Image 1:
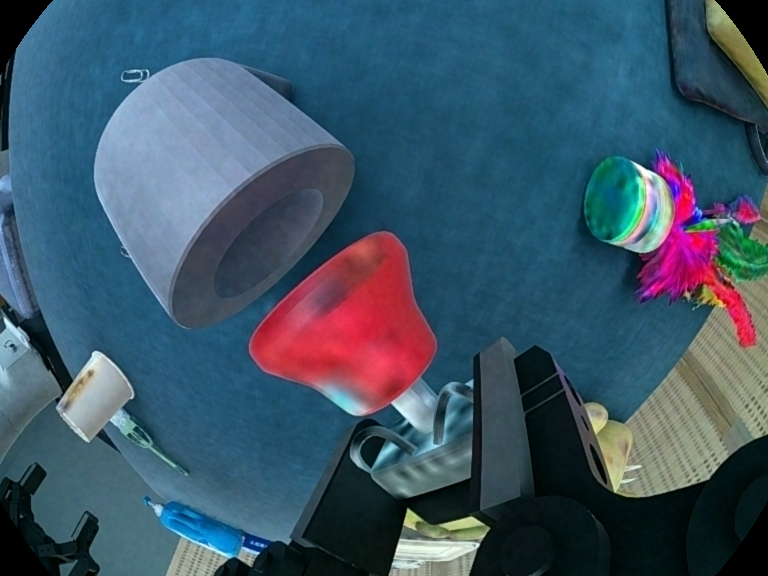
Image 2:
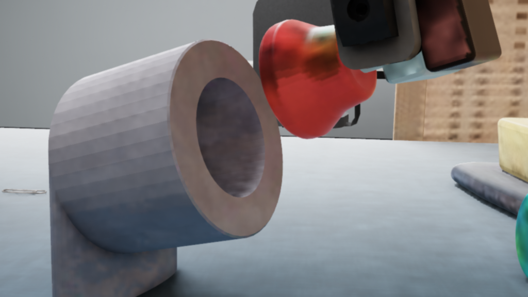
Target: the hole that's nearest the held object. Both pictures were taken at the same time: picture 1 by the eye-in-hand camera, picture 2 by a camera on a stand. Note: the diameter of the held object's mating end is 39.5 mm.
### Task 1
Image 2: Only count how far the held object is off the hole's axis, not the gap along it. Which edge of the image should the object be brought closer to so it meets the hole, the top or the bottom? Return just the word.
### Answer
bottom

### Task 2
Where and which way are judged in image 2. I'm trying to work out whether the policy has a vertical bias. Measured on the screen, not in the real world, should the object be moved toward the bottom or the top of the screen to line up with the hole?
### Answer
Bottom

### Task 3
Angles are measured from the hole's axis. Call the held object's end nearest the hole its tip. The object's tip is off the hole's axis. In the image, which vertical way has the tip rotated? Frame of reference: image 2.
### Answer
Down

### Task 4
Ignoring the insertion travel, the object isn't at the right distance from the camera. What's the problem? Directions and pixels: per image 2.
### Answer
It's too far from the camera.

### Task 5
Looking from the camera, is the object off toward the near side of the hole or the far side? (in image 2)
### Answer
Far side

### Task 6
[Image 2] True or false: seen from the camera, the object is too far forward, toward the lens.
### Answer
False

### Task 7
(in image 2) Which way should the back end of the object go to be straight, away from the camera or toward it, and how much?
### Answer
Away from the camera, 4 degrees.
